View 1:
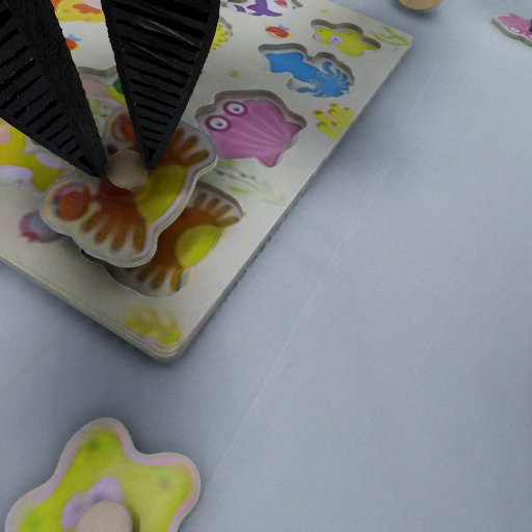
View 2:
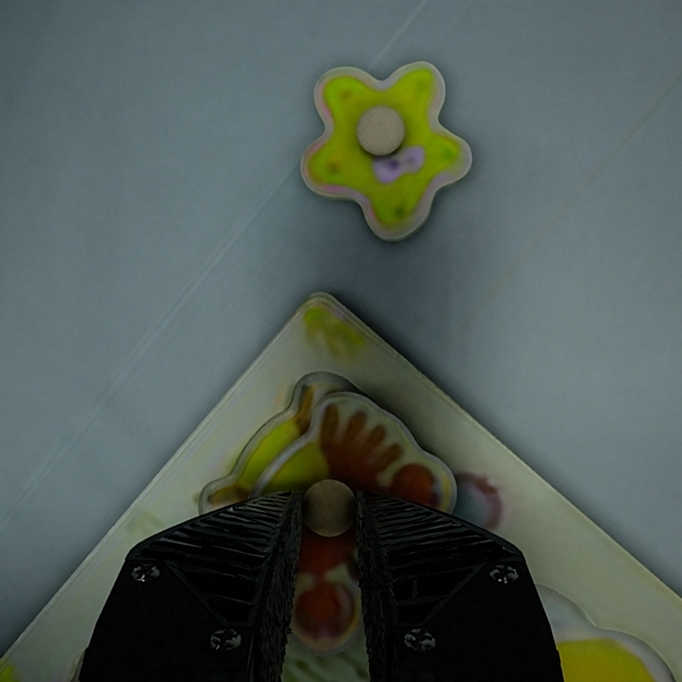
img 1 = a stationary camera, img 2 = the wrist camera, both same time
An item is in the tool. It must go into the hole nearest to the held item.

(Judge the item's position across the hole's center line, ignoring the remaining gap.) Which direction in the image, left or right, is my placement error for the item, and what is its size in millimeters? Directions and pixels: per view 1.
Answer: Left, 9.7 mm

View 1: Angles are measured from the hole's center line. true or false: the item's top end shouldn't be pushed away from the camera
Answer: false

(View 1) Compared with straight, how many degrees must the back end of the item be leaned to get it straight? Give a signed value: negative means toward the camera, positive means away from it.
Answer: +13°

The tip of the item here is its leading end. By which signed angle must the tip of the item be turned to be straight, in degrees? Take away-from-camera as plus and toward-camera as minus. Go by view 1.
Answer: -13°

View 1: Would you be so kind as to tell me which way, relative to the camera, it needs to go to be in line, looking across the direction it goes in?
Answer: Toward the camera

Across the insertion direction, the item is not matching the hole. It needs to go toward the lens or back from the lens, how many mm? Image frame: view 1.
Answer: Toward the lens, 5.2 mm.

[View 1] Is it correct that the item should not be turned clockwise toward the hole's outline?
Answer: No

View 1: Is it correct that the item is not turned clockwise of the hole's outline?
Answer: Yes

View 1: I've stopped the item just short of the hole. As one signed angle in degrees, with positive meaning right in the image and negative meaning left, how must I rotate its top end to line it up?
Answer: 10°
